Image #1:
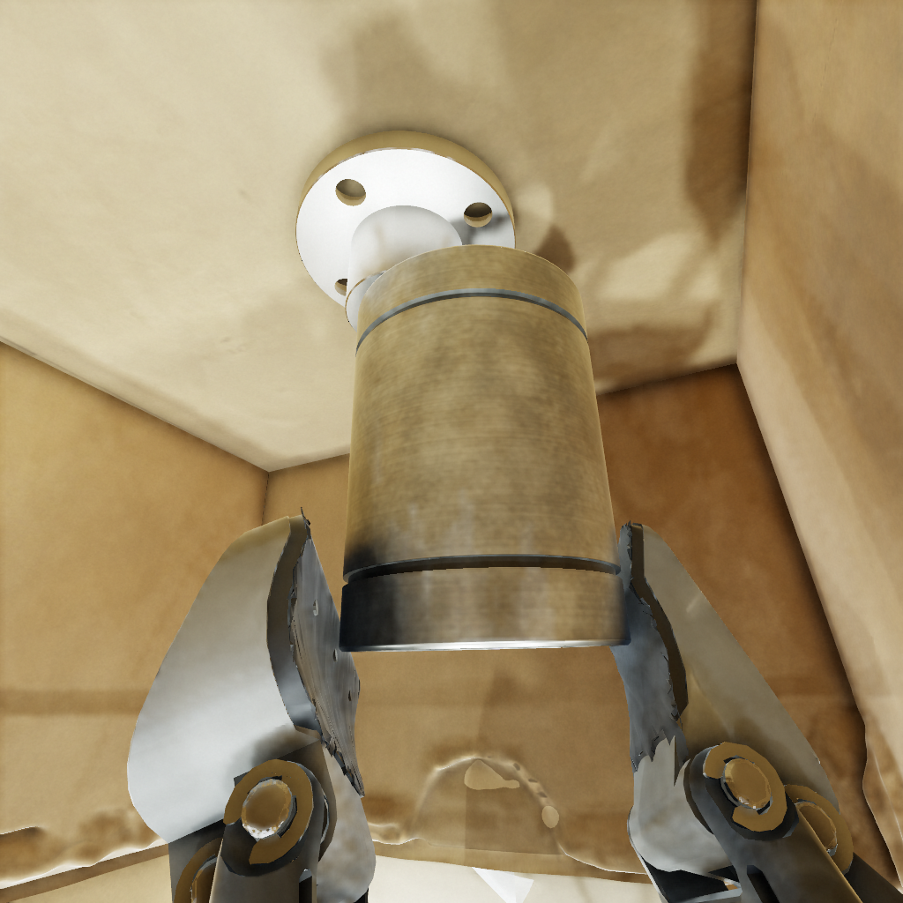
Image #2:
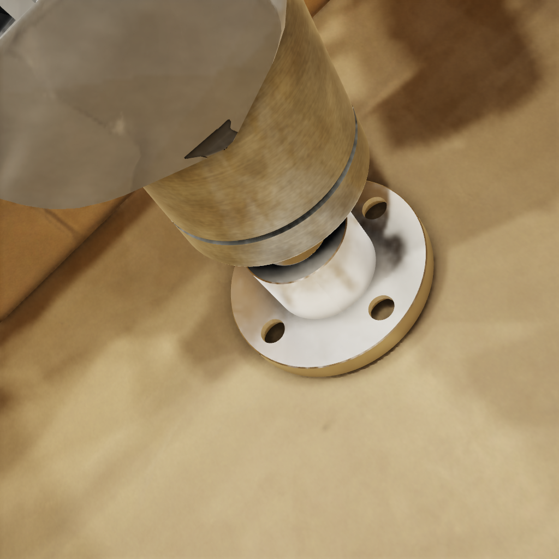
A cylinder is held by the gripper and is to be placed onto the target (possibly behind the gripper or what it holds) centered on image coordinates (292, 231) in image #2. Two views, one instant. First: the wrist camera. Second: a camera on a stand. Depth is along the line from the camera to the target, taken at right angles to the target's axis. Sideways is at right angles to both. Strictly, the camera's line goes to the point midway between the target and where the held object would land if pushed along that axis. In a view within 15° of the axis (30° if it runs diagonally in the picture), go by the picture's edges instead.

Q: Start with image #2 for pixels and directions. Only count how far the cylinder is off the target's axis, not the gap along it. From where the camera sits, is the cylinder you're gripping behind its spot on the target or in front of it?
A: Behind

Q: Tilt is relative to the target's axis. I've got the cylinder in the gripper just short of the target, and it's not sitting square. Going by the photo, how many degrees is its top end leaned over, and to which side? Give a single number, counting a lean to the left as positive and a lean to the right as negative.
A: -4°
